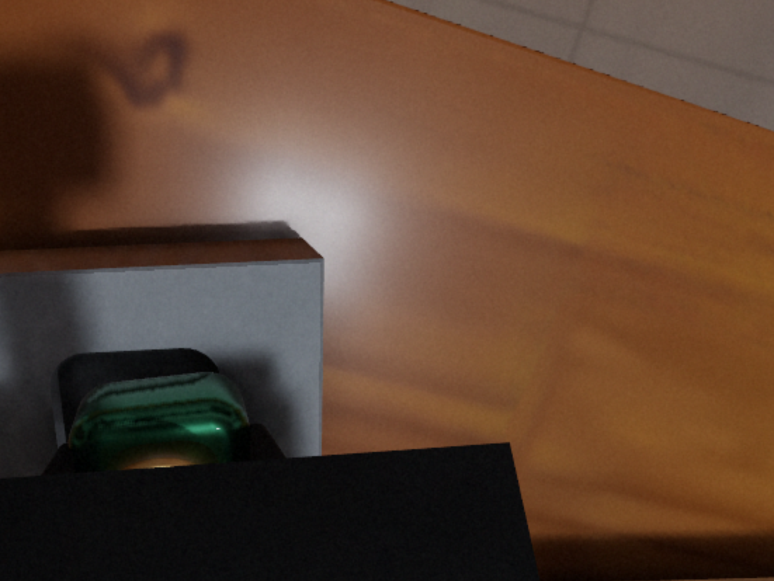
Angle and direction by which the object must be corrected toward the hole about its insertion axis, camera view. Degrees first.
4° clockwise

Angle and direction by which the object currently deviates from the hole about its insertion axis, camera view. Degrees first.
4° counterclockwise

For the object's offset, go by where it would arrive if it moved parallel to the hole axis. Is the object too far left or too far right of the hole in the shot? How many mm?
Right, 7.0 mm

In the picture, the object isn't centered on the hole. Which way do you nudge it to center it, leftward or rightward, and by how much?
Leftward, 7.0 mm

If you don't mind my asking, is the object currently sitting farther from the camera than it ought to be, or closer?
farther

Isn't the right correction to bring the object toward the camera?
Yes

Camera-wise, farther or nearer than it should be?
Farther
